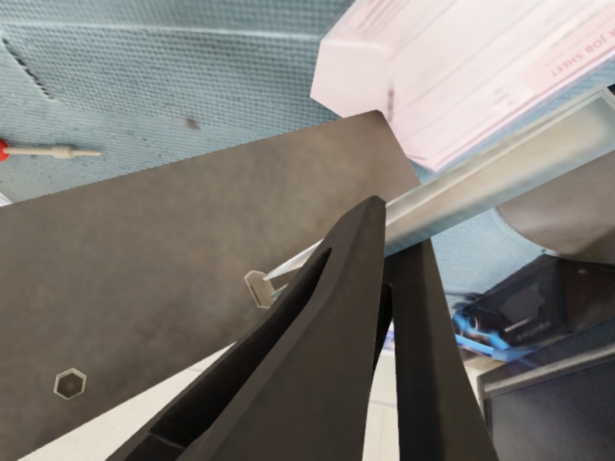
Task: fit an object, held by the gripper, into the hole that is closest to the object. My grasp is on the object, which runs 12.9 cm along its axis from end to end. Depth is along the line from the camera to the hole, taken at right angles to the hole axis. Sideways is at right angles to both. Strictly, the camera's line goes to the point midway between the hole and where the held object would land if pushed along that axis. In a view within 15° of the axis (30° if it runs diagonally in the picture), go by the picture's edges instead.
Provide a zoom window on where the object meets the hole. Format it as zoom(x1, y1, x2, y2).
zoom(210, 230, 310, 330)
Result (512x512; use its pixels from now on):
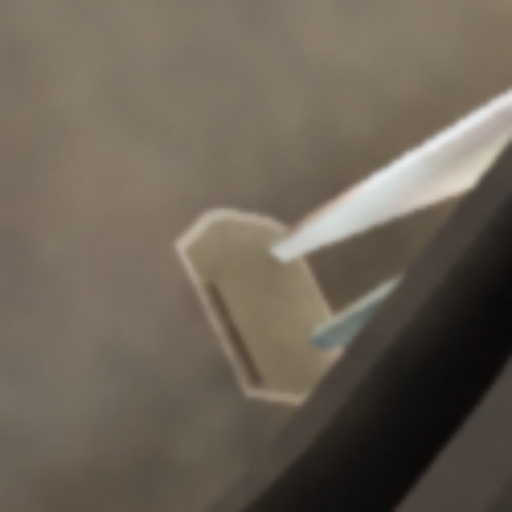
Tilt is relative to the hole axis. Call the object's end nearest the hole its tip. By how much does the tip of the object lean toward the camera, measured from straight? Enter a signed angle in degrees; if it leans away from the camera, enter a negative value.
-3°
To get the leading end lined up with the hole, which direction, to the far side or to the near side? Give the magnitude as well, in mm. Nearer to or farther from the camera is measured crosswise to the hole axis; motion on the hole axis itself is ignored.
near side, 0.3 mm
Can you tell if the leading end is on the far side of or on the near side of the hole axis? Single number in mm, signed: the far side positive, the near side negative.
0.3
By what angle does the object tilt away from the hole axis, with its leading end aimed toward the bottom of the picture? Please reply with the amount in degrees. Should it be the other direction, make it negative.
-2
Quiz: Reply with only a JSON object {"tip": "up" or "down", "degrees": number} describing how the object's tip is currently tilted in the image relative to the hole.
{"tip": "up", "degrees": 2}
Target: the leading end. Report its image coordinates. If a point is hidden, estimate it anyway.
(298, 294)
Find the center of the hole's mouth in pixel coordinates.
(268, 310)
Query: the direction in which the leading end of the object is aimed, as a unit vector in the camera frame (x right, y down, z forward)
[-0.43, 0.29, 0.86]
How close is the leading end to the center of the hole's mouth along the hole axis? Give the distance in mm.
5.3 mm
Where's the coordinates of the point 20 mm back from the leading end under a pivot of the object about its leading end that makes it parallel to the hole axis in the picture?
(412, 226)
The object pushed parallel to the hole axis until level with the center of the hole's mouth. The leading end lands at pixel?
(272, 310)
